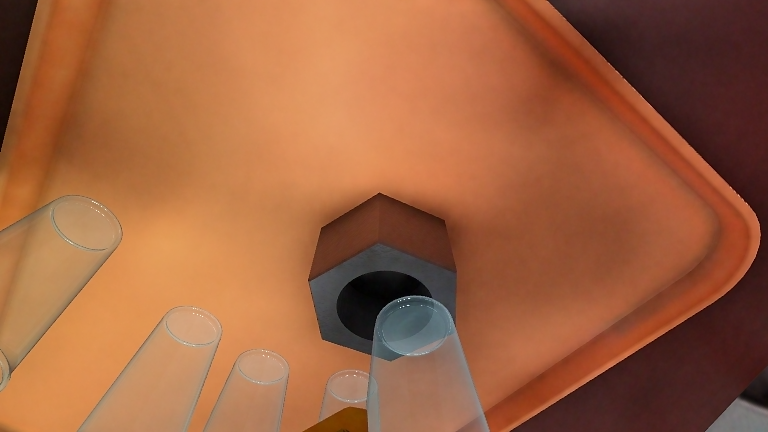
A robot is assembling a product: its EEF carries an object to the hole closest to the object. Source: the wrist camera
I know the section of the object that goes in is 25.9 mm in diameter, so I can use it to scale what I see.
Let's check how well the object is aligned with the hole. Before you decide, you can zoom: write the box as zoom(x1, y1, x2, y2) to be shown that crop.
zoom(270, 202, 500, 432)
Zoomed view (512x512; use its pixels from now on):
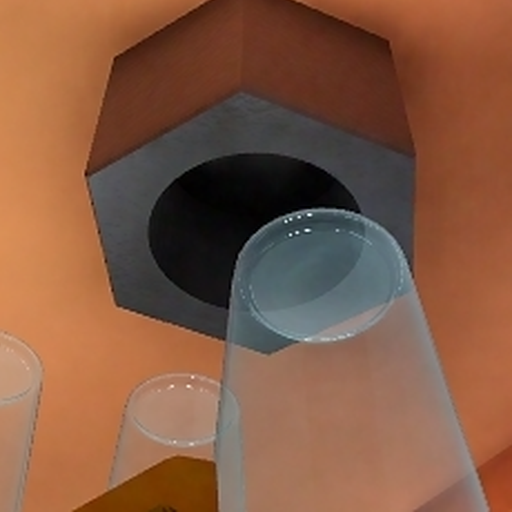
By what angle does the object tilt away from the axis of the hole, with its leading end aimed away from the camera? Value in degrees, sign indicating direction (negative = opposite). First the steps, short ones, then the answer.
If it were straight, the object would be seen about 47° from end-on
It's seen about 42° from end-on
Its back end leans 47 - 42 = 5° towards the camera, so its leading end points away from the camera
So: +5
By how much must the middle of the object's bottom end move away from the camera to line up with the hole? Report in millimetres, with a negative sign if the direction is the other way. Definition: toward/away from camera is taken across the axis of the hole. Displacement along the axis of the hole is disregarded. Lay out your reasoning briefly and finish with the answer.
Leading end at (320, 277), hole at (256, 237)
Gap along the axis ≈ 2.3 mm
Pushed straight in, it lands at (319, 265)
Its miss has a component of 30.0 px away from the camera
Scale that way ≈ 5.32 px/mm
Offset = 30.0 / 5.32 = 5.6 mm
So: -5.6
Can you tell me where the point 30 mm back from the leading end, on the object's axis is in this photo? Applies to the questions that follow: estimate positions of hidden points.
(341, 477)
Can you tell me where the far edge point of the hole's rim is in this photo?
(261, 311)
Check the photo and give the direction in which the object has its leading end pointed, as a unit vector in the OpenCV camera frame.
[-0.01, -0.44, 0.90]
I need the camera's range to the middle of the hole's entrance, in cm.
12.1 cm
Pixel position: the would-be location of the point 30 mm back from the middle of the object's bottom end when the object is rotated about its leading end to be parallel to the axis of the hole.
(337, 493)
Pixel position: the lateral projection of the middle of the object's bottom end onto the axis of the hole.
(256, 249)
